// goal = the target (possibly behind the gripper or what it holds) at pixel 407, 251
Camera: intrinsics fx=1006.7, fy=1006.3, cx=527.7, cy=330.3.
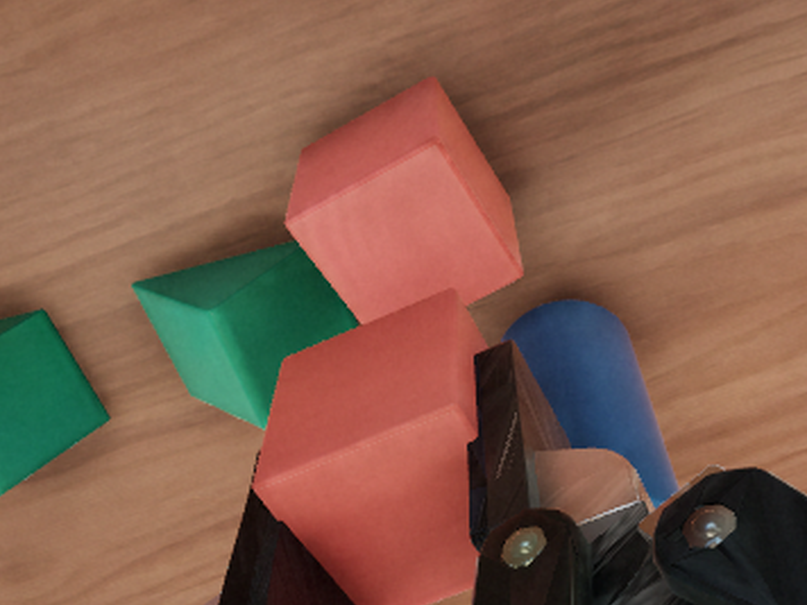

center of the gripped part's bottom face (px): (412, 394)
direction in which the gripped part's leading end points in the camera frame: [-0.09, -0.54, 0.84]
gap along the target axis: 2.36 cm
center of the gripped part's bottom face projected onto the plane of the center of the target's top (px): (411, 312)
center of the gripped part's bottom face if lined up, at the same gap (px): (407, 328)
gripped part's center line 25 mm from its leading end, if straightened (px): (412, 506)
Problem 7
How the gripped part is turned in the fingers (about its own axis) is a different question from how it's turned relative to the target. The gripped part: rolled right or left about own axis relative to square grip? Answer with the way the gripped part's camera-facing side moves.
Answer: right
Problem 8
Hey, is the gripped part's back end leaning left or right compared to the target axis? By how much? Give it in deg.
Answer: left, 1°
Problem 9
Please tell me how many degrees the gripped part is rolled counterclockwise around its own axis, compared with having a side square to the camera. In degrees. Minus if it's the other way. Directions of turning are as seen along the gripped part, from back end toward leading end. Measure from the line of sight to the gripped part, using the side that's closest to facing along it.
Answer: 27
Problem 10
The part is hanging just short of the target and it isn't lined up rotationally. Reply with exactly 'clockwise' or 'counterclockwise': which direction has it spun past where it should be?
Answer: clockwise
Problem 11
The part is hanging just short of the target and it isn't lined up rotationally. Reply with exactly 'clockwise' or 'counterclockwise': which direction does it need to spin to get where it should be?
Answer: counterclockwise
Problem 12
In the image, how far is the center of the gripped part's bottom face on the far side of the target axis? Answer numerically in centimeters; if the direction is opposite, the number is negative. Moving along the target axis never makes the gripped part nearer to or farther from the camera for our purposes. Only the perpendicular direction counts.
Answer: 1.19
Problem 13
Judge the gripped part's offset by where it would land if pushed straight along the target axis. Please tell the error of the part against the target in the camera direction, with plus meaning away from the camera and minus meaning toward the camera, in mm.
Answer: +11.9 mm
